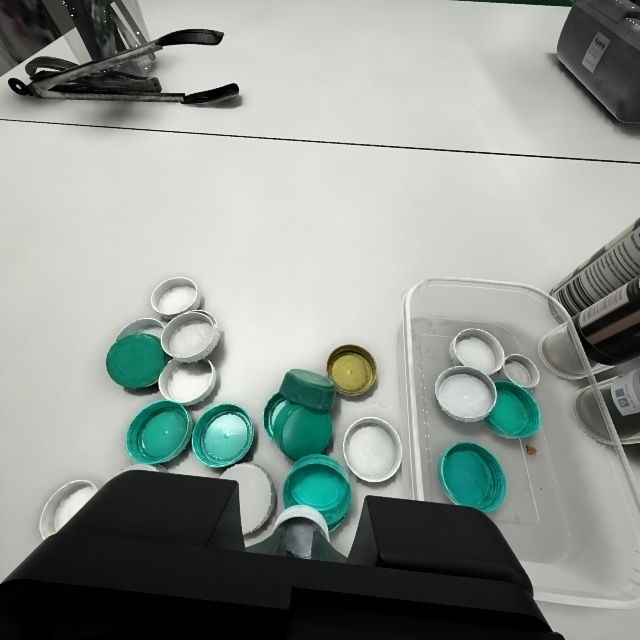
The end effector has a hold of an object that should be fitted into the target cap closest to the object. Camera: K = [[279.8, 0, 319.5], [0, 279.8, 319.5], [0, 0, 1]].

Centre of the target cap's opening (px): (316, 495)
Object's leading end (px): (301, 529)
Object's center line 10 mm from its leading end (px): (299, 545)
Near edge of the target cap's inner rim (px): (320, 464)
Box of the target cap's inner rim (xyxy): [284, 464, 349, 526]
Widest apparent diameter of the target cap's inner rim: 66 px
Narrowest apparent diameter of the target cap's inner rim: 60 px
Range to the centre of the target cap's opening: 19.4 cm
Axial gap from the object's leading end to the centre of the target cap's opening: 27.3 mm
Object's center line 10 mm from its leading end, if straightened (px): (298, 548)
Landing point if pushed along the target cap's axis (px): (307, 490)
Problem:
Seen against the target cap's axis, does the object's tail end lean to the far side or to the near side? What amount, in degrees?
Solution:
8° to the near side
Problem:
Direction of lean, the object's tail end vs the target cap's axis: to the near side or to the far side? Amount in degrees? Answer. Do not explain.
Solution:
8° to the near side
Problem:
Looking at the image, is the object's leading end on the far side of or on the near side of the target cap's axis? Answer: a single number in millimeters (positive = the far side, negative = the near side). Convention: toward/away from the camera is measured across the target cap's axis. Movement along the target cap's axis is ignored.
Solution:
-2.7
